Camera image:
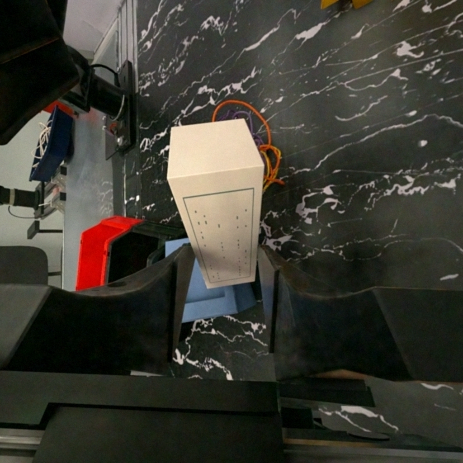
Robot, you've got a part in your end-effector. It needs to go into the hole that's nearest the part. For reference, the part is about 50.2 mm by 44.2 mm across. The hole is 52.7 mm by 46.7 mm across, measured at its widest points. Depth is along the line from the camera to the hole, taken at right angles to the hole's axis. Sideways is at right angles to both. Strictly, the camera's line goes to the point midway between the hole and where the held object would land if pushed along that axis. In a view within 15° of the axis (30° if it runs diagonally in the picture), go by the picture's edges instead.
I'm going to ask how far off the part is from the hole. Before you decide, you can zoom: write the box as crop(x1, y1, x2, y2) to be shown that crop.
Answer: crop(110, 70, 340, 300)
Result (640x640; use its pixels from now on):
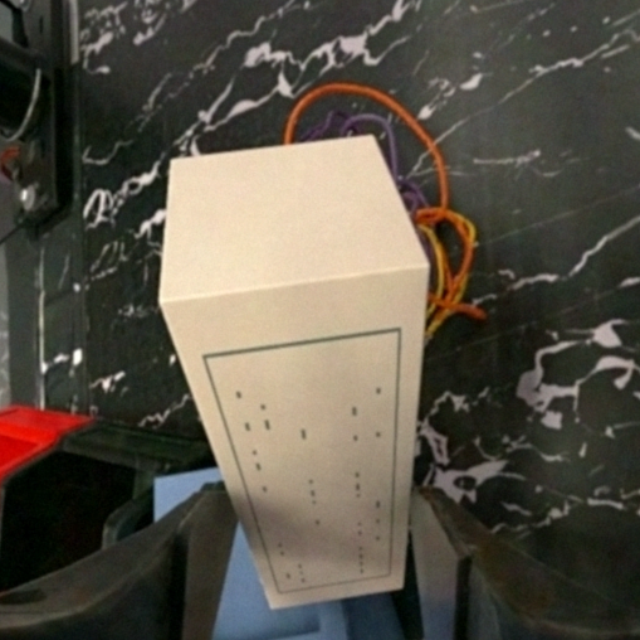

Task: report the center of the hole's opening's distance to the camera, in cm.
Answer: 21.9 cm

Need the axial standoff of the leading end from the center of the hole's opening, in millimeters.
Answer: 14.1

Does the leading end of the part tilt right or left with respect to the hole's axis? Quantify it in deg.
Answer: 7 degrees left

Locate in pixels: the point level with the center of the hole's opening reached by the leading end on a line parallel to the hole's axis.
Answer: (330, 545)

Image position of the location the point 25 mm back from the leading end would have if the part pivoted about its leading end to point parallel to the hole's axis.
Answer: (319, 508)

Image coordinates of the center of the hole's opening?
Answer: (249, 570)

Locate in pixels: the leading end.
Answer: (327, 533)

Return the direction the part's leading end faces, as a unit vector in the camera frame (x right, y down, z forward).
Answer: [0.05, 0.62, 0.78]

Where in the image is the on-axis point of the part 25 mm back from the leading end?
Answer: (321, 494)

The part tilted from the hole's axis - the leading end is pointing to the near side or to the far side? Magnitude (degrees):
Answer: 9 degrees to the near side

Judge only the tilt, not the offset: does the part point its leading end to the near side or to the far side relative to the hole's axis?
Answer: Near side
